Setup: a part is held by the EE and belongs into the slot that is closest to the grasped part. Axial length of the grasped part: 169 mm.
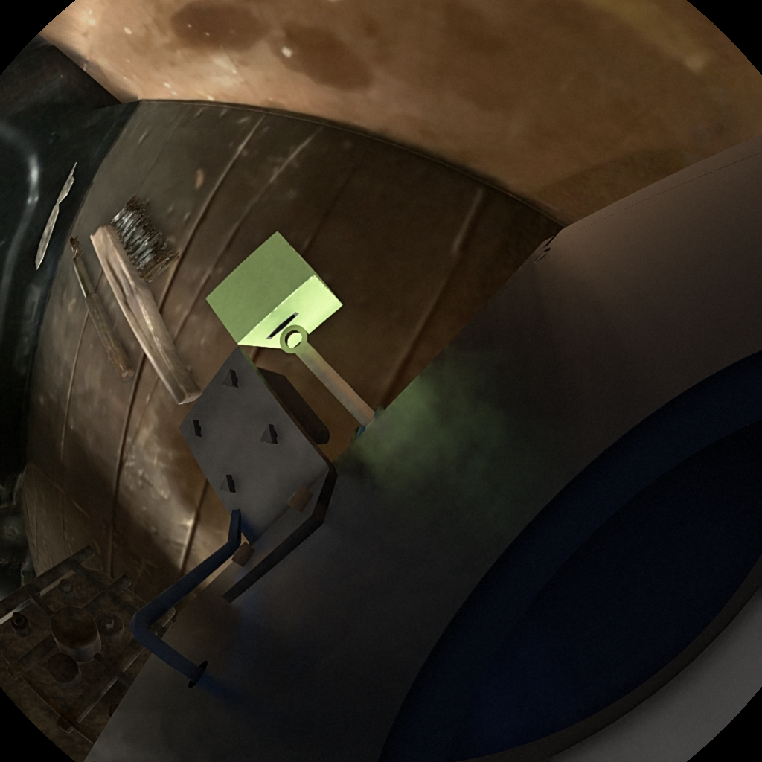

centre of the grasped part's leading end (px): [285, 330]
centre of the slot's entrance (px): [282, 326]
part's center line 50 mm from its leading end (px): [343, 392]
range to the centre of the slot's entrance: 19.7 cm
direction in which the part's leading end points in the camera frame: [-0.69, -0.69, 0.21]
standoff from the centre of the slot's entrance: 3.5 mm
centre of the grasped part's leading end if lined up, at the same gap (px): [286, 330]
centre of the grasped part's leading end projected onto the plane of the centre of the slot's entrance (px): [282, 325]

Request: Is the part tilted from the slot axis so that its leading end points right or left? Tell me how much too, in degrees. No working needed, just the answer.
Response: left, 4°

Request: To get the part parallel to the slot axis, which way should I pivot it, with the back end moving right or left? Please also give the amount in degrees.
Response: left, 4°

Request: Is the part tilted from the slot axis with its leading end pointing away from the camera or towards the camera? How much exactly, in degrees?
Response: away, 14°
